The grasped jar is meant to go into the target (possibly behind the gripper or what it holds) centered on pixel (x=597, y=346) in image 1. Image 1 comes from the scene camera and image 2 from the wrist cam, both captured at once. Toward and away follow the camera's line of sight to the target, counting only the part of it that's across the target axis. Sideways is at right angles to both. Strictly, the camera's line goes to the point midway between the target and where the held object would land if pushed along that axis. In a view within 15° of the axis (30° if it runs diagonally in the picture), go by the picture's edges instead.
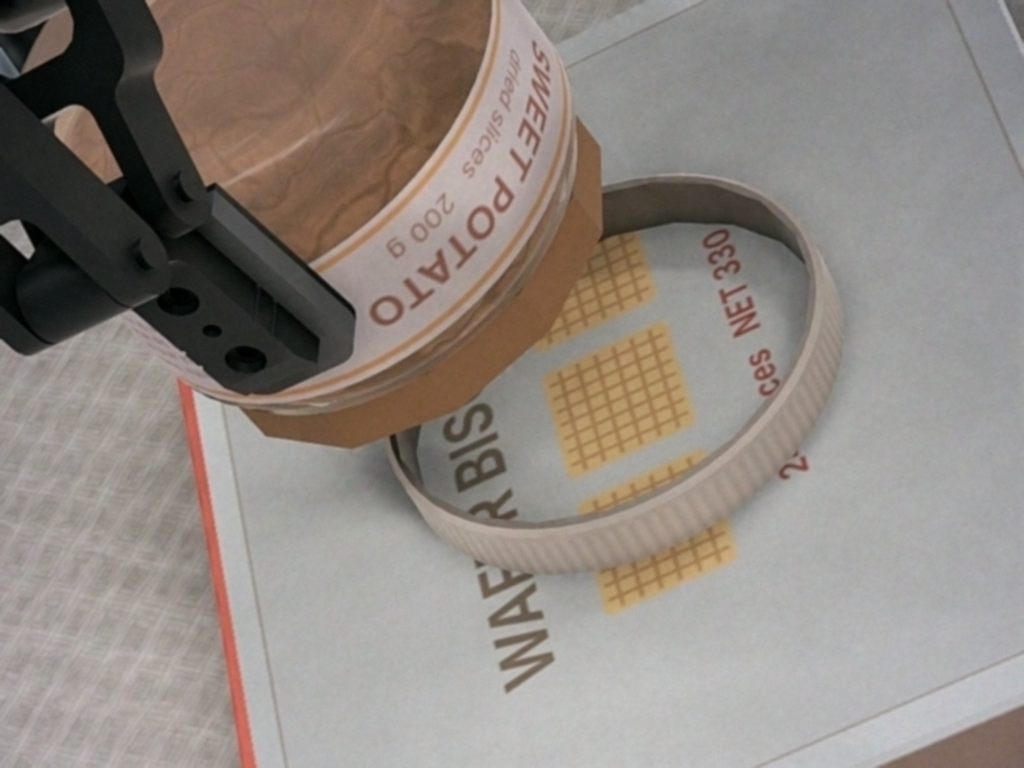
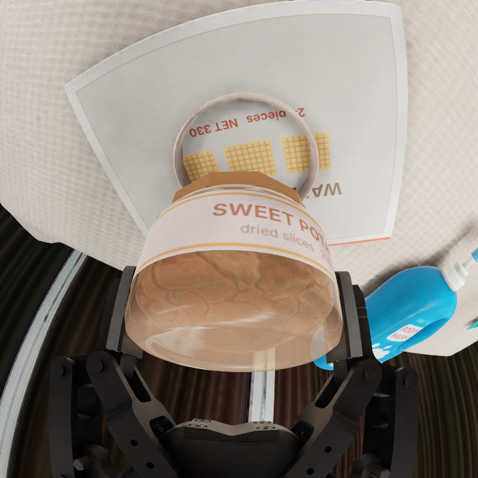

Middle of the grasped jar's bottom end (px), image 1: (408, 264)
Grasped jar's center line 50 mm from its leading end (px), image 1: (250, 76)
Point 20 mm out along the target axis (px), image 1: (551, 267)
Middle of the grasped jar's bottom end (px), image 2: (237, 232)
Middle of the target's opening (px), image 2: (244, 168)
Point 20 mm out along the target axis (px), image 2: (241, 185)
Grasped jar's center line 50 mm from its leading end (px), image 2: (233, 325)
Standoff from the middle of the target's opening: 0.0283 m
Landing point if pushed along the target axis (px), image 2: (242, 201)
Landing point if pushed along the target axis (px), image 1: (475, 373)
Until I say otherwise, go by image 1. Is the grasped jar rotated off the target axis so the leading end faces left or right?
Right
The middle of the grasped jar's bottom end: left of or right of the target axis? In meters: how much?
Left, 0.0204 m
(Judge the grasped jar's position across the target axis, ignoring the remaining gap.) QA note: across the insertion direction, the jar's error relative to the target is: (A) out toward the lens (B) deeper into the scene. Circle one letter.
B
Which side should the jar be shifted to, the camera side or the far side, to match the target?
The camera side, 10.3 mm.
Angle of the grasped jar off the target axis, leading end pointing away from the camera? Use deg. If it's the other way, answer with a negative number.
1.2
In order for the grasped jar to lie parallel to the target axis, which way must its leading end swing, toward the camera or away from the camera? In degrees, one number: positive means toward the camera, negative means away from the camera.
1.2
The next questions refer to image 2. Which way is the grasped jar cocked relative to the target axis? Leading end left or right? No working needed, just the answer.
Left
